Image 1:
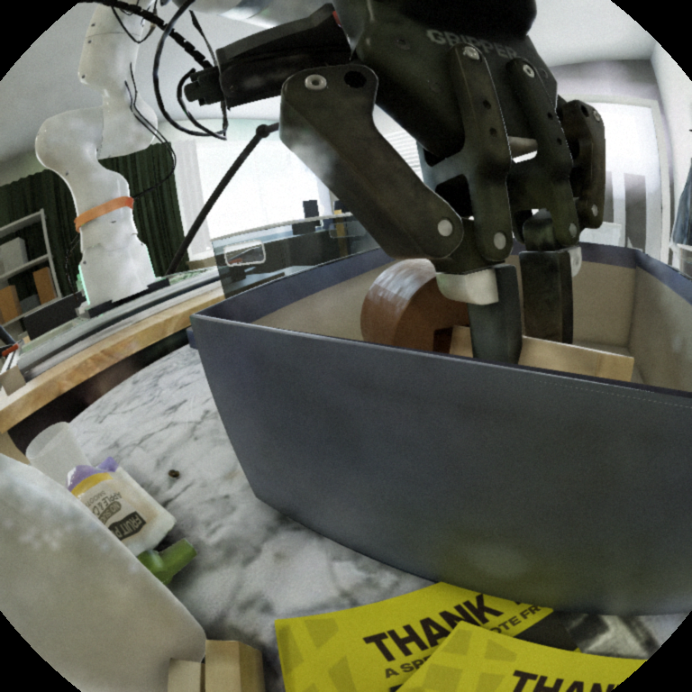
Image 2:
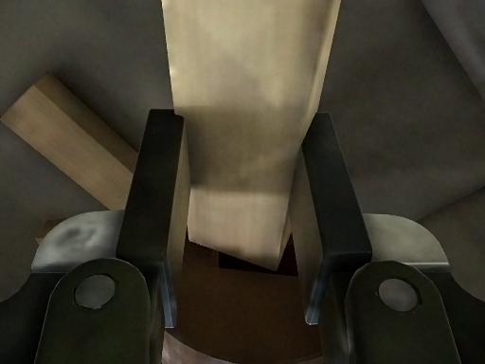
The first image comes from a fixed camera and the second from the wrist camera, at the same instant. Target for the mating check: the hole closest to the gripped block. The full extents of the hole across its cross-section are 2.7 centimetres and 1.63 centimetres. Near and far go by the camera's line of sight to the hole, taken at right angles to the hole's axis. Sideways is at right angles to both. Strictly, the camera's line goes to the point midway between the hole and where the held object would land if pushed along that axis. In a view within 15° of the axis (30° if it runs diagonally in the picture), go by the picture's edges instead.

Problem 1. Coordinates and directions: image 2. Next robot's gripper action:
Tilt the gripped block's rear end 14° to the far side, pivoting on its leading end. Turn it 13° counterclockwise, as seen from its rear end. Move the gripped block 5.4 mm right. Then slide it straight in.

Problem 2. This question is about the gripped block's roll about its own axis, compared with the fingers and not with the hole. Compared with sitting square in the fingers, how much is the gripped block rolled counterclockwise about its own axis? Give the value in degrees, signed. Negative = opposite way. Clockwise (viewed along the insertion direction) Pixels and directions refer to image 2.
-22

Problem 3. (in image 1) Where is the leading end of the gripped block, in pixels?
[472, 343]

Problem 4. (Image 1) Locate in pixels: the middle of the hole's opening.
[456, 342]

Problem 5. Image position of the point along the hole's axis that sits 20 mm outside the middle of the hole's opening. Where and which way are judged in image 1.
[482, 358]

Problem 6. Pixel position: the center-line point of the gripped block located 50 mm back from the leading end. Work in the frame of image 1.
[551, 363]

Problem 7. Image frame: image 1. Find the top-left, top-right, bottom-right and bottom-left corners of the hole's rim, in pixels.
[433, 329], [479, 322], [476, 352], [432, 362]

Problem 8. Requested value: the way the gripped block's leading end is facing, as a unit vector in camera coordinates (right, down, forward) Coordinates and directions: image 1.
[-0.19, -0.15, 0.97]

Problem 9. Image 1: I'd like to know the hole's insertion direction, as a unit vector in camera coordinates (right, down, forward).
[-0.26, -0.36, 0.89]

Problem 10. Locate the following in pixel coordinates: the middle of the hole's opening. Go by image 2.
[259, 250]

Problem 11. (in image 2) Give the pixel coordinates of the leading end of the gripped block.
[241, 235]

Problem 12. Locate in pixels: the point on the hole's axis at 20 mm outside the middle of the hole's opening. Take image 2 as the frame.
[262, 195]

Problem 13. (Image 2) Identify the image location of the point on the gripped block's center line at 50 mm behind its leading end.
[248, 90]

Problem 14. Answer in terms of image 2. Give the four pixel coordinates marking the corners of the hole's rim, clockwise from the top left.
[218, 226], [307, 236], [306, 277], [207, 266]

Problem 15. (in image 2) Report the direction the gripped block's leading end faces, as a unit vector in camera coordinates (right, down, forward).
[-0.03, 0.64, 0.77]

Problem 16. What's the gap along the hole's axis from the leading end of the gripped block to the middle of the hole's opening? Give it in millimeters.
5.8 mm

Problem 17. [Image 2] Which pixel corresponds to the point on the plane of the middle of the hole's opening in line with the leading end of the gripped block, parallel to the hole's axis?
[240, 250]

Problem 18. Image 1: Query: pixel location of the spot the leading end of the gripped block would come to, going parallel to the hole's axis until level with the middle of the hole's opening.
[465, 339]

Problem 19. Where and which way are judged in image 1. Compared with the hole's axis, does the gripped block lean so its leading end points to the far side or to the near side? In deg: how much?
far side, 10°

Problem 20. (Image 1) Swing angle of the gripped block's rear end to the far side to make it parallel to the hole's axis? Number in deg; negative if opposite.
10

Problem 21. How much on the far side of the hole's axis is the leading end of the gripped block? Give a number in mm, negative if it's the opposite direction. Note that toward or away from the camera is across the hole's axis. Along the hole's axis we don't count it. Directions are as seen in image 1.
4.1
